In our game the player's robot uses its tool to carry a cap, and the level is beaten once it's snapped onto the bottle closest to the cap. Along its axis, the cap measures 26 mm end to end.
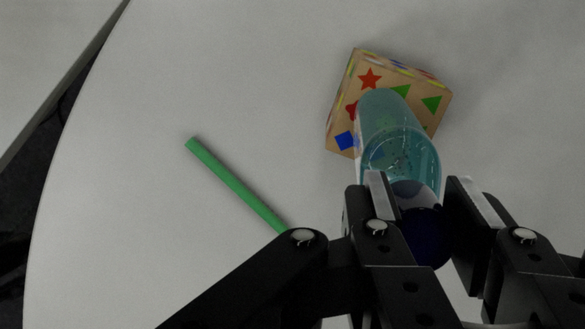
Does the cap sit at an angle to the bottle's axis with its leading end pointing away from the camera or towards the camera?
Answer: away
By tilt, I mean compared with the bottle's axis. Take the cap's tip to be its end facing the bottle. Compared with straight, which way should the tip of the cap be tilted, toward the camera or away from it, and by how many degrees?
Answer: Toward the camera, 2°
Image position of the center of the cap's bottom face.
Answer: (406, 208)
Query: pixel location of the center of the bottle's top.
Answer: (403, 197)
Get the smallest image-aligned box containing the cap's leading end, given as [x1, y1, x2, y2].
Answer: [374, 179, 438, 236]
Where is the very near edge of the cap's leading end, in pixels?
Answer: (397, 180)
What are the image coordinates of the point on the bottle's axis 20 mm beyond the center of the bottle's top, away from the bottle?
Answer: (410, 222)
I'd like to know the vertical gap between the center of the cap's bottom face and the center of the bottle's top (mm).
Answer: 9.2 mm
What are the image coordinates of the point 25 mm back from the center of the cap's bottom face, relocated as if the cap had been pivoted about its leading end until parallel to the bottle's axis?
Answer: (416, 243)
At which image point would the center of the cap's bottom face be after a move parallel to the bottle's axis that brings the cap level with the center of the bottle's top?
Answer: (403, 198)
